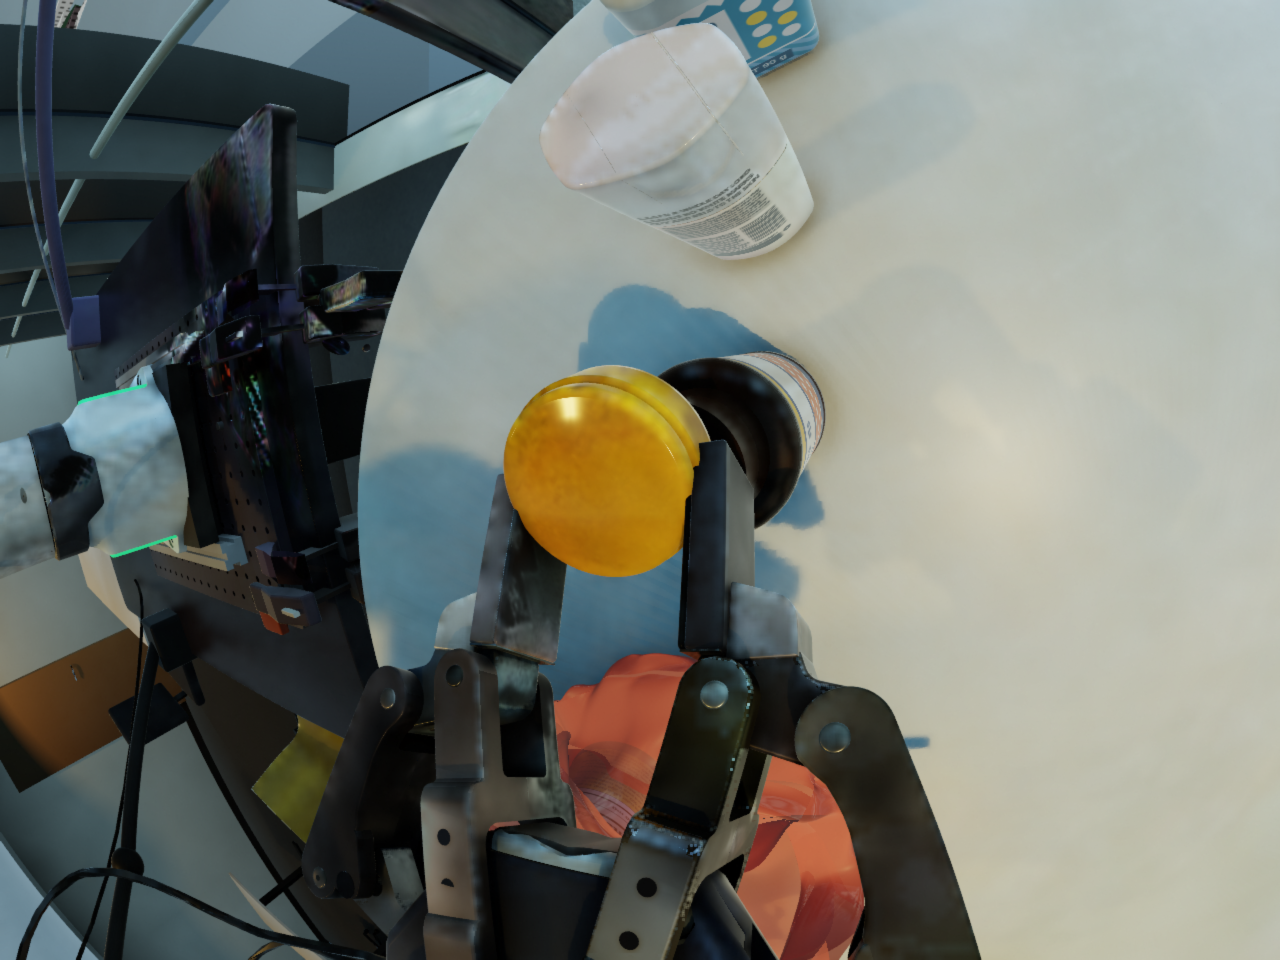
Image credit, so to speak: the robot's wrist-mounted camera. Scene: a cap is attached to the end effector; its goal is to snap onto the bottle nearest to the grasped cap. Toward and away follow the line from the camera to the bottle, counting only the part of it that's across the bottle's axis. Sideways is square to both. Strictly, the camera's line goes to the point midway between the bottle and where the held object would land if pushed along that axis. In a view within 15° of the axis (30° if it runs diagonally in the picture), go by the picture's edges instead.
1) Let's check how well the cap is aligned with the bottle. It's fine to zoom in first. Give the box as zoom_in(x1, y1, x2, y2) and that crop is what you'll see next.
zoom_in(480, 270, 820, 610)
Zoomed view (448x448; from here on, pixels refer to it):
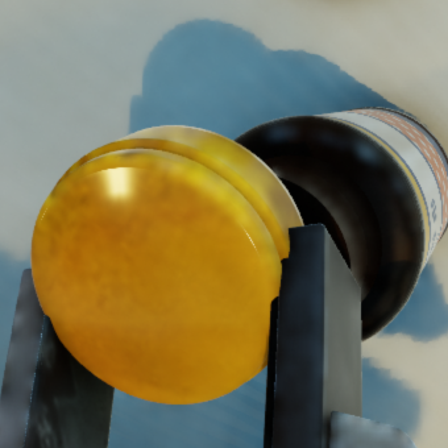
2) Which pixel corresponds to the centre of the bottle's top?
(256,269)
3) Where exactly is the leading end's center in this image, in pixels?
(185,250)
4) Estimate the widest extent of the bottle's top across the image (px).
193 px
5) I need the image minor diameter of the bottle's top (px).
176 px
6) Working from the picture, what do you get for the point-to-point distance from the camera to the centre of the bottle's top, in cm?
12.2 cm
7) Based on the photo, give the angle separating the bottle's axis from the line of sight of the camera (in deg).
24°
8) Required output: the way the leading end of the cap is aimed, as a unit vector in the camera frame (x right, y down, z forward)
[0.35, -0.40, 0.85]
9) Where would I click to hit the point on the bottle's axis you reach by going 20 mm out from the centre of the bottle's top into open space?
(208,301)
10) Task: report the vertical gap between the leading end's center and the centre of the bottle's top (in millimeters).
8 mm
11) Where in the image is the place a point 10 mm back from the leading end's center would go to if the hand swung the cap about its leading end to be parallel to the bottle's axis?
(156,264)
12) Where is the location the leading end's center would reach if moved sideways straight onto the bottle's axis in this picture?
(238,281)
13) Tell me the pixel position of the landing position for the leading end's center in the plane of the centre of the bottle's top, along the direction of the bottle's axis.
(205,240)
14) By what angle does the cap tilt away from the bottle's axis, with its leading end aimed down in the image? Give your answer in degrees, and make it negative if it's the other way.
-10
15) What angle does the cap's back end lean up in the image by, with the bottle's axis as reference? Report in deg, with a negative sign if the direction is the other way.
-10
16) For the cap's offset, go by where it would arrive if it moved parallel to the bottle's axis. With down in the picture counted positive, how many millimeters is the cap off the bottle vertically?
-8 mm
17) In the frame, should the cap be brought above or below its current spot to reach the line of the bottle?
Below
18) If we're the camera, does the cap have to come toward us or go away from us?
toward us
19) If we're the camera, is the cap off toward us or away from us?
away from us
